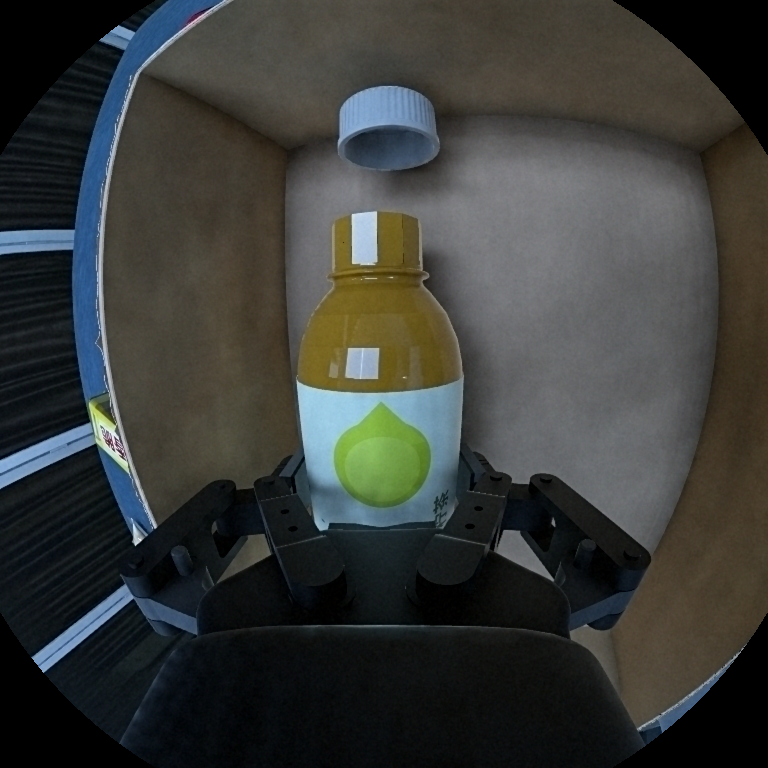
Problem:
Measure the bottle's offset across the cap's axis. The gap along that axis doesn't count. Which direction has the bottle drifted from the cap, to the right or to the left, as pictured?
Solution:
It has drifted to the left.

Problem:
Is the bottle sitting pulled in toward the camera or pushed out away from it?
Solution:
Pushed out away from the camera, 3.0 mm.
